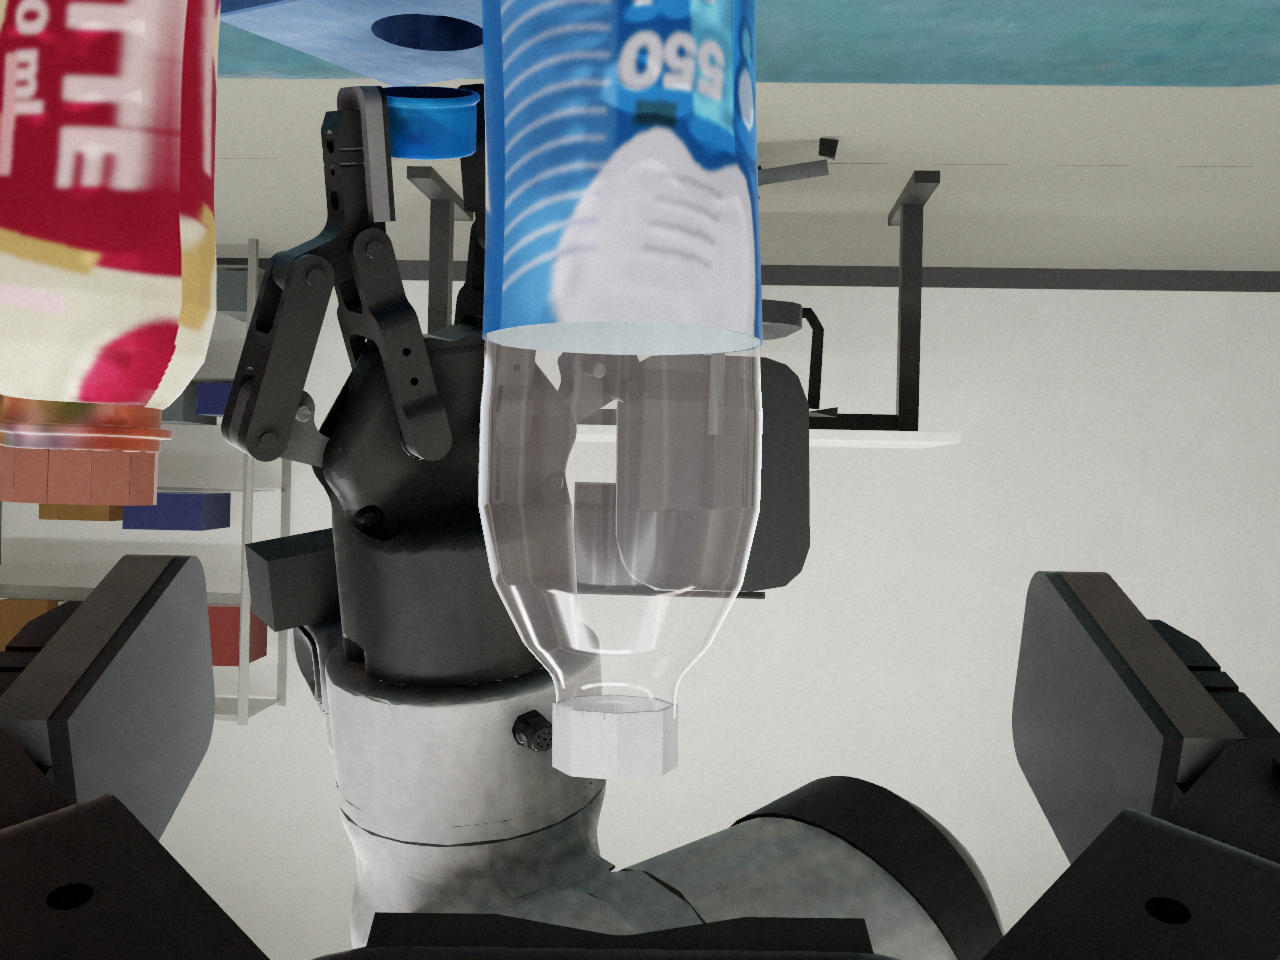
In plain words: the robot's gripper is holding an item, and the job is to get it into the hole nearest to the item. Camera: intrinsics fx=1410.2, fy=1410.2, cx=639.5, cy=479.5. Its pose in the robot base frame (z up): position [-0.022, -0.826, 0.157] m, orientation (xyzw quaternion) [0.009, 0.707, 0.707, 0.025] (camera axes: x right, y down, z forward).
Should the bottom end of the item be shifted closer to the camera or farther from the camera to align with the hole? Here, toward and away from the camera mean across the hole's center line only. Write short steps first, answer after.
Leading end at (424, 91), hole at (430, 33)
Gap along the axis ≈ 16.2 mm
Pushed straight in, it lands at (425, 35)
Its miss has a component of 2.6 px farther from the camera
Scale that way ≈ 1.06 px/mm
Offset = 2.6 / 1.06 = 2.5 mm
Final answer: Closer
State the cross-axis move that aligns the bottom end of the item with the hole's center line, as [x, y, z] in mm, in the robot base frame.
[-1.8, -2.1, 0.0]
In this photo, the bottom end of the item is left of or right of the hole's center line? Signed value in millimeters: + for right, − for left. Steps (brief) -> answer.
Leading end at (424, 91), hole at (430, 33)
Gap along the axis ≈ 16.2 mm
Pushed straight in, it lands at (425, 35)
Its miss has a component of 4.7 px left
Scale that way ≈ 3.49 px/mm
Offset = 4.7 / 3.49 = 1.3 mm
Final answer: -1.3
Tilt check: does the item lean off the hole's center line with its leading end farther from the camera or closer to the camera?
Closer
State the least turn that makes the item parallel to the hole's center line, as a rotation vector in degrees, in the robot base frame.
[20, -2, 0]
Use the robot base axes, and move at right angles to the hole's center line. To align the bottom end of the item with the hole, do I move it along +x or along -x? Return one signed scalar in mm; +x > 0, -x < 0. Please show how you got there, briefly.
Move right ≈ 1.3 mm, along [-0.98, 0.20, 0.00]
Move farther from the camera ≈ -2.5 mm, along [0.20, 0.98, 0.00]
x: 1.3 × -0.98 + -2.5 × 0.2 = -1.8 mm
Final answer: -1.8
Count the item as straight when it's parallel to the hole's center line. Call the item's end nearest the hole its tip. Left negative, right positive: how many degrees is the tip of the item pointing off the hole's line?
-2°
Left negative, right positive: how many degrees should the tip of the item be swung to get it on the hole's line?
2°
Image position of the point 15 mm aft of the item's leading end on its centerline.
(424, 143)
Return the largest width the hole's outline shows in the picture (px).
118 px
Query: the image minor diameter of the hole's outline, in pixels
36 px
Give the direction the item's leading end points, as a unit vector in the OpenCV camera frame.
[0.04, -0.94, -0.35]
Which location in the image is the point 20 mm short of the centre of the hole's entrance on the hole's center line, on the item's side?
(428, 102)
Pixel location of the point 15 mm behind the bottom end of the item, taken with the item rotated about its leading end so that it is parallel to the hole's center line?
(422, 142)
